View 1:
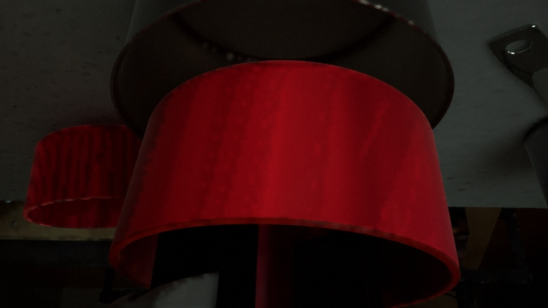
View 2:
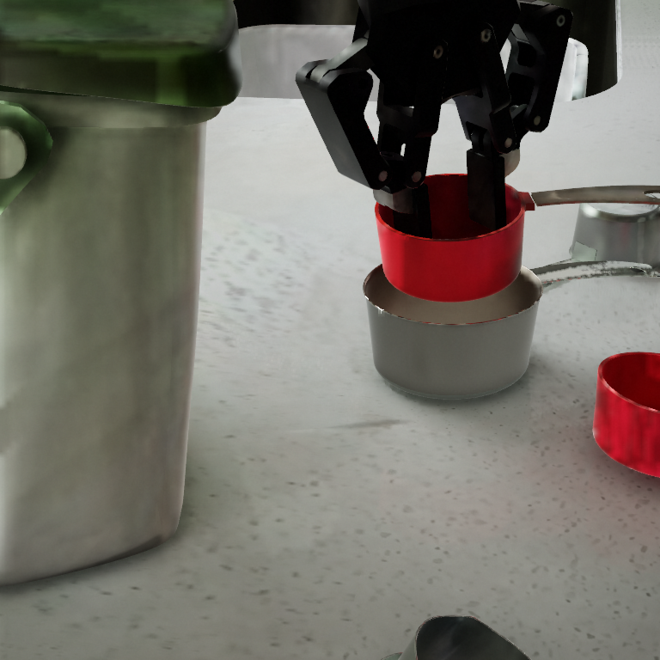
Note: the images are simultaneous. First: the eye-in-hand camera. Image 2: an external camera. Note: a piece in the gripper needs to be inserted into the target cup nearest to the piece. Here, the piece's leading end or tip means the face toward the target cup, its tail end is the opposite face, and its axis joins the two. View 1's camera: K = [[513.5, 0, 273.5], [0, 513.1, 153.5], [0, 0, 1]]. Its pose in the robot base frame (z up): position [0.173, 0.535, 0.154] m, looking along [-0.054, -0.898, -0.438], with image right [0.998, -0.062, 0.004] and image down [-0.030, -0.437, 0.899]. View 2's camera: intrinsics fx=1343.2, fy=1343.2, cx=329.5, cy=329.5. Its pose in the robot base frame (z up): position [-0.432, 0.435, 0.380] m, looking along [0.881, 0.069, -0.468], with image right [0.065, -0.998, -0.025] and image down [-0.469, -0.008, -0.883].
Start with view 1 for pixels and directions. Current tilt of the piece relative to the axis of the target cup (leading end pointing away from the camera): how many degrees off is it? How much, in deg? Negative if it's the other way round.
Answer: +2.1
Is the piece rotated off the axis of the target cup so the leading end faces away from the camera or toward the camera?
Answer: Away
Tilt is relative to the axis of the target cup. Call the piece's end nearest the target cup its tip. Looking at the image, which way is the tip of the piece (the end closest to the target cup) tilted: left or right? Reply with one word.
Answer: right
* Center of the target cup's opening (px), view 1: [284, 112]
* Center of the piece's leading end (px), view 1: [289, 137]
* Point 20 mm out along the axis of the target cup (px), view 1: [285, 183]
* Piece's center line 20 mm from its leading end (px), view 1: [285, 212]
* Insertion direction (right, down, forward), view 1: [0.00, -0.90, 0.44]
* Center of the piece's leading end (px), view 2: [452, 271]
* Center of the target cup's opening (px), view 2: [452, 285]
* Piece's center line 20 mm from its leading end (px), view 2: [451, 234]
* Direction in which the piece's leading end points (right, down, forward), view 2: [0.07, 0.85, 0.52]
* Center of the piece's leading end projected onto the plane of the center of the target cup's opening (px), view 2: [451, 284]
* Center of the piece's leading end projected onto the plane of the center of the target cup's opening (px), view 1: [288, 111]
